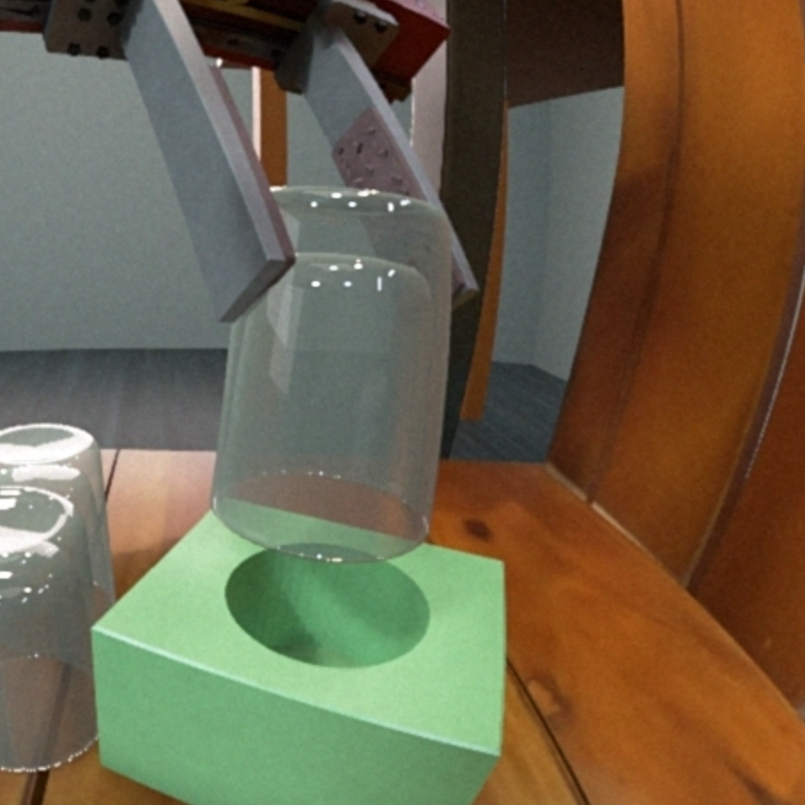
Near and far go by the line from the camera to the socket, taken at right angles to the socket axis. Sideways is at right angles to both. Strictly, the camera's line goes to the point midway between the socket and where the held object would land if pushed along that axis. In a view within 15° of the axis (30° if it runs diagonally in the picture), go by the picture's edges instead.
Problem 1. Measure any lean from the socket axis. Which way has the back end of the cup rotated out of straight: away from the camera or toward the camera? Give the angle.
Away from the camera, 4°

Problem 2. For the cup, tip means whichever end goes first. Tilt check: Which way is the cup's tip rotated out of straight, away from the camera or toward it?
The tip is rotated 4° toward the camera.

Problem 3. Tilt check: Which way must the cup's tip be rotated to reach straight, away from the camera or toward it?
The tip must be rotated 4° away from the camera.

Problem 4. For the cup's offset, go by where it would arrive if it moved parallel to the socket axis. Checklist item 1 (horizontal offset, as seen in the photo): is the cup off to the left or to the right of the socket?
Left
